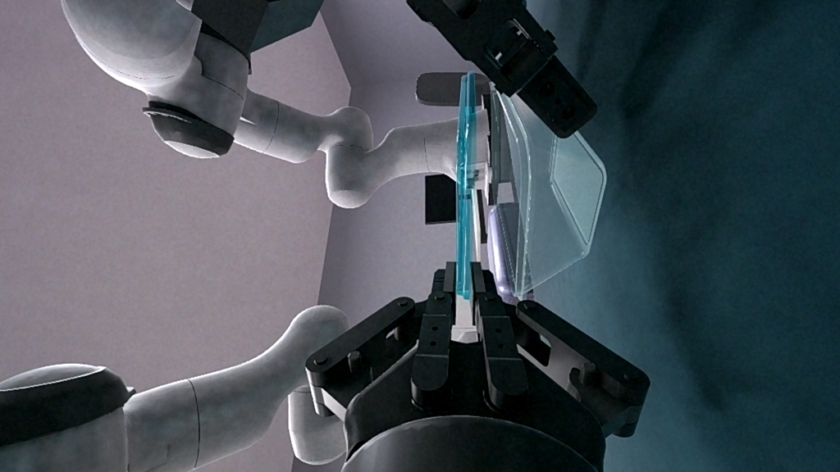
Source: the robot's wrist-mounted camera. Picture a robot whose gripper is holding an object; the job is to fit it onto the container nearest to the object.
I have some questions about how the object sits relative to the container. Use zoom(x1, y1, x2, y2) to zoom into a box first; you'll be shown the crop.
zoom(290, 10, 680, 400)
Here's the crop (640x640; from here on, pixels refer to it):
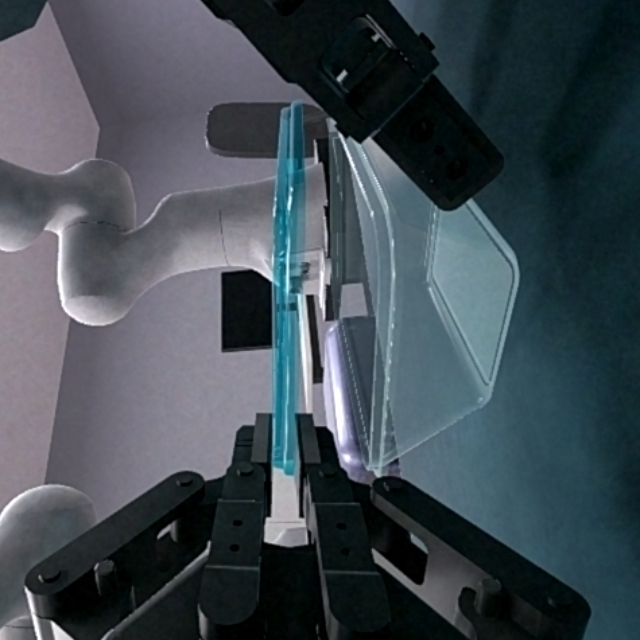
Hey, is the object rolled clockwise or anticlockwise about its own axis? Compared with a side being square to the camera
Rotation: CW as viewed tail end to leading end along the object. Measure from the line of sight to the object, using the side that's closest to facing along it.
clockwise
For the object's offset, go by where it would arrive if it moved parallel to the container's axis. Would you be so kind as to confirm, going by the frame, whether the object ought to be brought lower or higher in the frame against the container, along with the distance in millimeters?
Lower, 2 mm
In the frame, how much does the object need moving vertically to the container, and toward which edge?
2 mm, toward the bottom edge
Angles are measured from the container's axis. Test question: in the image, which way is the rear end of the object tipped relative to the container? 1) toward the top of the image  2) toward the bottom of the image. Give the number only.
1
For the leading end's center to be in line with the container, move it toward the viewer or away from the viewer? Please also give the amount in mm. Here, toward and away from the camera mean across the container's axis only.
Hard to tell from this view: probably between 2 mm toward and 19 mm away. A closer look or another angle would help.
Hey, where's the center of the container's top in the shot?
(347, 282)
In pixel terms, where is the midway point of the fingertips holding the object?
(283, 443)
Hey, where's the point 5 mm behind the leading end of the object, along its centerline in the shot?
(286, 282)
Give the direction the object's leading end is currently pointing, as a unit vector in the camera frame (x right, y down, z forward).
[0.99, 0.02, -0.14]
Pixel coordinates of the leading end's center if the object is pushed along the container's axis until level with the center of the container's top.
(349, 277)
